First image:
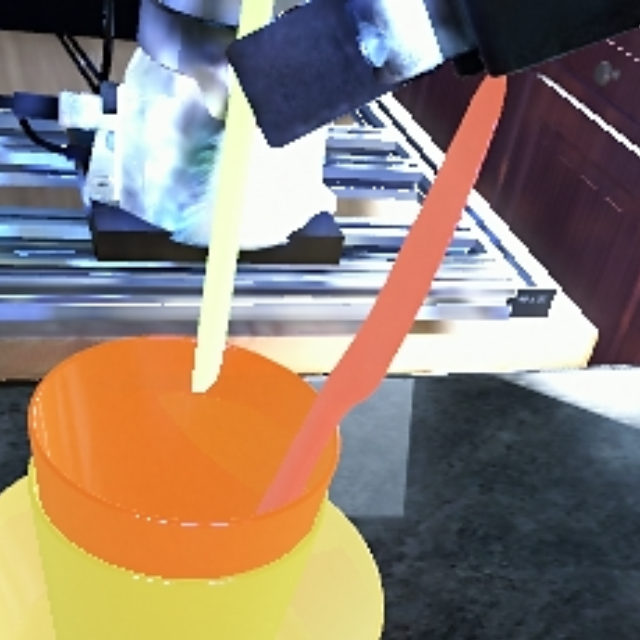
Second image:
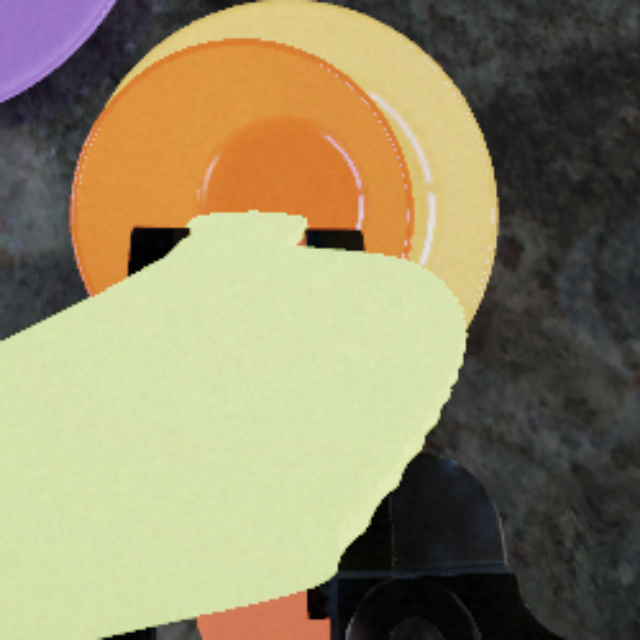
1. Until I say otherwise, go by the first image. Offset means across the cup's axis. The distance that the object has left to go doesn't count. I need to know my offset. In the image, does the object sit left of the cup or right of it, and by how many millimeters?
Right of it, 2.1 mm

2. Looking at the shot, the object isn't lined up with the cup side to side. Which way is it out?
Right

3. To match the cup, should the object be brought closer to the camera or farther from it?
Closer

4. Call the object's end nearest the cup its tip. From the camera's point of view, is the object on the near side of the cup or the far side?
The far side.

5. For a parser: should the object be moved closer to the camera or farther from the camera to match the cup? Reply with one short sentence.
It should be moved closer to the camera.

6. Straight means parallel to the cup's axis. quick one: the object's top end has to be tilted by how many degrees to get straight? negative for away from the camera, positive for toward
+7°

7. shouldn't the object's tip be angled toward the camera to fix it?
no

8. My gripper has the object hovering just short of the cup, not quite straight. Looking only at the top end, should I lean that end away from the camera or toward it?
Toward the camera.
